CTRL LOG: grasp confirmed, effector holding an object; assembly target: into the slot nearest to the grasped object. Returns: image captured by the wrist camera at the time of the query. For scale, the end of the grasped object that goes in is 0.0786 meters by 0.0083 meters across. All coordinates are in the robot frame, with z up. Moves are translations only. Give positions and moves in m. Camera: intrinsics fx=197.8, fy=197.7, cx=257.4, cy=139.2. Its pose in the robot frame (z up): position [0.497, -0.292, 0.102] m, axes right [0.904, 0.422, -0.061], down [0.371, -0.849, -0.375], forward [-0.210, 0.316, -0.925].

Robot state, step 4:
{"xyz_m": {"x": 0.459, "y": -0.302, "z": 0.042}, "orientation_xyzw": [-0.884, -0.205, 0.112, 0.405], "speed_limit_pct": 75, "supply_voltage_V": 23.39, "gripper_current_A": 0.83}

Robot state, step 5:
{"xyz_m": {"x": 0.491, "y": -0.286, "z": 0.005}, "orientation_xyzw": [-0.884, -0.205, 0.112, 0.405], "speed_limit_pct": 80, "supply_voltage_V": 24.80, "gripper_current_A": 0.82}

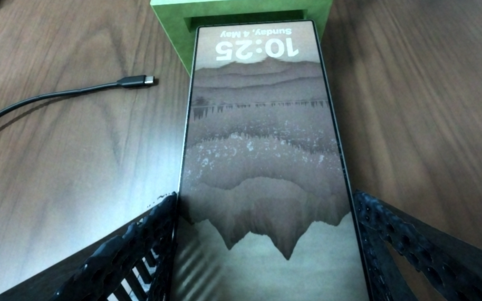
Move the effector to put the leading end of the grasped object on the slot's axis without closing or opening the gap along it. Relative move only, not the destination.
{"x": -0.006, "y": -0.003, "z": 0.002}
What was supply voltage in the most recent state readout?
24.80 V
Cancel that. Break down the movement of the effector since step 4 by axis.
{"x": 0.032, "y": 0.016, "z": -0.037}
